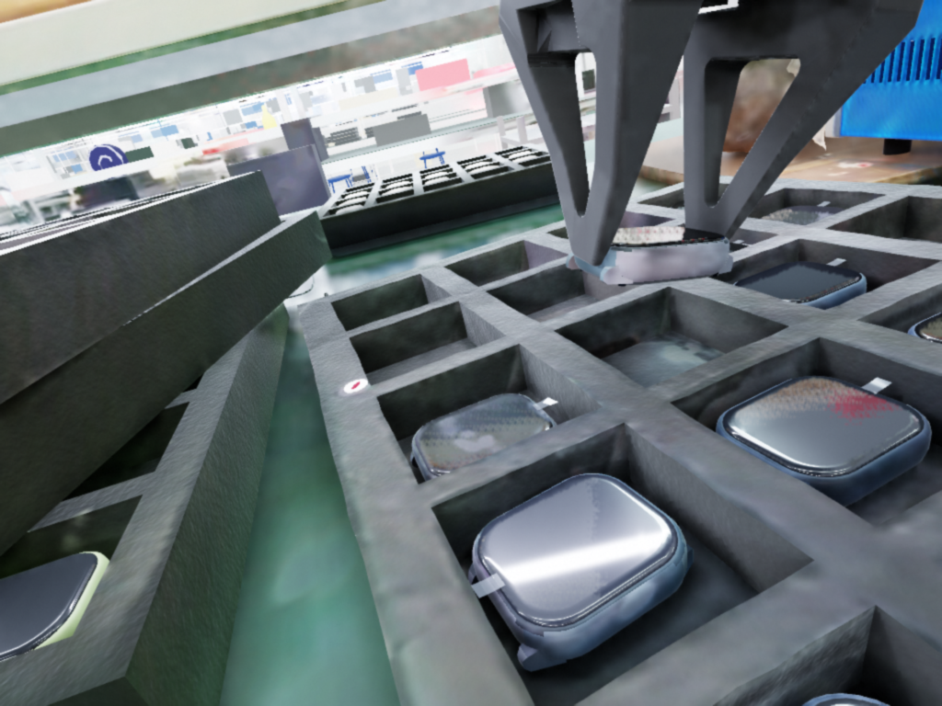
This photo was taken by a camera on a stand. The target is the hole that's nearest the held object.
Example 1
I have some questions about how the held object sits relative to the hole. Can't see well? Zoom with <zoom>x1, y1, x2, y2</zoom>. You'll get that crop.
<zoom>410, 30, 880, 500</zoom>
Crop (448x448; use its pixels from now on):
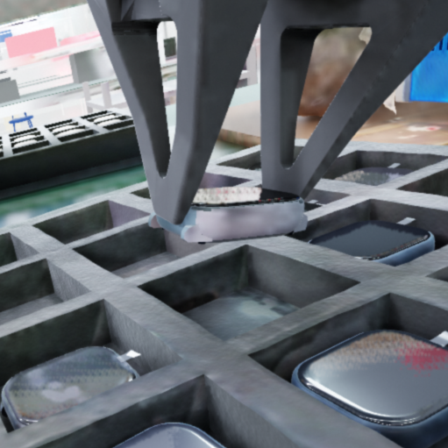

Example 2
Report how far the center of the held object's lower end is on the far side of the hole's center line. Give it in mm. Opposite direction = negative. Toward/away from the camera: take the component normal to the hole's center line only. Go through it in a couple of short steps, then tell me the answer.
Leading end at [224, 233], hole at [237, 284]
Gap along the axis ≈ 22.4 mm
Pushed straight in, it lands at [228, 288]
Its miss has a component of 3.2 px towards the camera
Scale that way ≈ 1.14 px/mm
Offset = 3.2 / 1.14 = 2.8 mm
=> -2.8

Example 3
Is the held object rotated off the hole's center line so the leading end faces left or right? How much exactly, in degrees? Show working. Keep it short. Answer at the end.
Leading end at [224, 233]
10 mm back along its center line: [226, 206]
If it were straight, that would be at [222, 207]
The difference has a component of 4.5 px right
At about 2.98 px/mm, that's 4.5 / 2.98 = 1.5 mm
Its top leans asin(1.5 / 10) = 9° that way, so its leading end points left
=> left, 9°

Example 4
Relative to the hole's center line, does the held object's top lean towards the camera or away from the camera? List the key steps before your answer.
Leading end at [224, 233]
10 mm back along its center line: [226, 206]
If it were straight, that would be at [222, 207]
The difference has a component of 1.2 px away from the camera
At about 0.85 px/mm, that's 1.2 / 0.85 = 1.4 mm
Its top leans asin(1.4 / 10) = 8° that way, so its leading end points towards the camera
=> away

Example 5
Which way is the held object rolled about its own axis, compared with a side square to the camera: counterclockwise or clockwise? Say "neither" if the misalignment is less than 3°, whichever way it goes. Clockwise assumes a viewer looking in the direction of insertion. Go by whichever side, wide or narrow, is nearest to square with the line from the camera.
counterclockwise

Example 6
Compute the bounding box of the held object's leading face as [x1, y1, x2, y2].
[156, 221, 300, 248]

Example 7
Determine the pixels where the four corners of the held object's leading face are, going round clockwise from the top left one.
[156, 230], [243, 221], [300, 237], [200, 248]

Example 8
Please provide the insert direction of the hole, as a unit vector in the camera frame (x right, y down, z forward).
[0.22, 0.88, 0.43]

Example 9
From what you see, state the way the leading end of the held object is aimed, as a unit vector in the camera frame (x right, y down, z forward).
[0.03, 0.93, 0.35]
